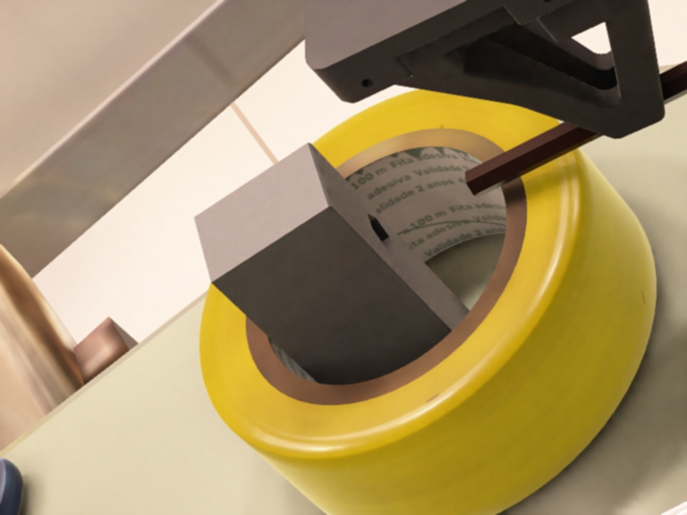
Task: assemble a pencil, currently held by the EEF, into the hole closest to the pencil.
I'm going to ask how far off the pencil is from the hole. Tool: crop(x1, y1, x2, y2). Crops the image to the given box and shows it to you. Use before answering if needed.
crop(300, 40, 600, 340)
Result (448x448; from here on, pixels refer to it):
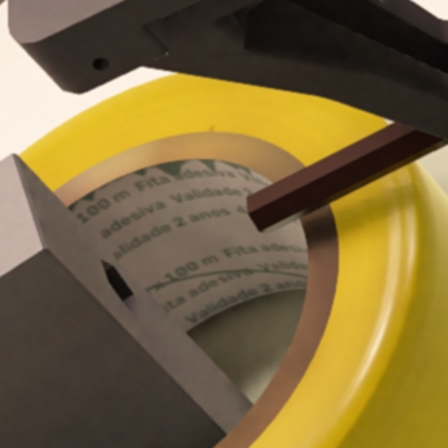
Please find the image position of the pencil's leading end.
(257, 215)
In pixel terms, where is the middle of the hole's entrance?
(121, 288)
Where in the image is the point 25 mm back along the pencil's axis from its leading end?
(378, 154)
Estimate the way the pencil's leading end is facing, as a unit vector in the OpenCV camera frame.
[-0.80, 0.40, 0.45]
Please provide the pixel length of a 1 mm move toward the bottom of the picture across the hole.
5.8
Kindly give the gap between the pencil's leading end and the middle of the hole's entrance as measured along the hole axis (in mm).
26.5 mm
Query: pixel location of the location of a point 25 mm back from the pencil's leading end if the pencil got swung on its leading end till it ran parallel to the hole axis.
(378, 137)
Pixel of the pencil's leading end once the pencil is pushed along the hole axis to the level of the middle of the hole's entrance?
(130, 296)
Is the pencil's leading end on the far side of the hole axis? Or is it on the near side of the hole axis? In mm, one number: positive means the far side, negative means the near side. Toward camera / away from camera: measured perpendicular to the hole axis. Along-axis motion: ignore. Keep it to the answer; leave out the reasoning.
2.8
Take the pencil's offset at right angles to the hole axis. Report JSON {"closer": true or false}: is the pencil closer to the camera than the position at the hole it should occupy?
{"closer": false}
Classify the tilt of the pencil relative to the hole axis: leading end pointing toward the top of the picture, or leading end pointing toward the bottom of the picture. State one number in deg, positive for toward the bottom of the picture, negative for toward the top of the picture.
-5.5
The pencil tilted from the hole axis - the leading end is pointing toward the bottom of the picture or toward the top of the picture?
Up
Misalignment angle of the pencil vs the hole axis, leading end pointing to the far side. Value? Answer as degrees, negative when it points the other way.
13.1
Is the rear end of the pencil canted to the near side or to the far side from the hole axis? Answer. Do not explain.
Near side
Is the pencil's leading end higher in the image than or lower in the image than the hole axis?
Lower
